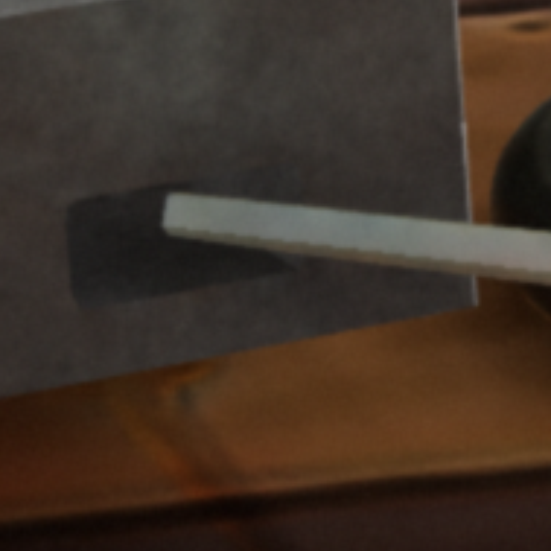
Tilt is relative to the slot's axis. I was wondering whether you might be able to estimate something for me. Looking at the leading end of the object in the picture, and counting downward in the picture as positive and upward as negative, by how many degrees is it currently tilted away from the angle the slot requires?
+8°

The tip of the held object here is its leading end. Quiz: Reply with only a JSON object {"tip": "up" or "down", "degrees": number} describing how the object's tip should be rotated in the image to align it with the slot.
{"tip": "up", "degrees": 8}

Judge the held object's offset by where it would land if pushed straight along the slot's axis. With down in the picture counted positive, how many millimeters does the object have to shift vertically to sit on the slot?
2.4 mm

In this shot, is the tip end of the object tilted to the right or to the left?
It's tilted to the left.

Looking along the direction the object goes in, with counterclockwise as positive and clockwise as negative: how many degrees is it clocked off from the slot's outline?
-19°

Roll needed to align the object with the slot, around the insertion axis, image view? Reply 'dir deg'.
ccw 19
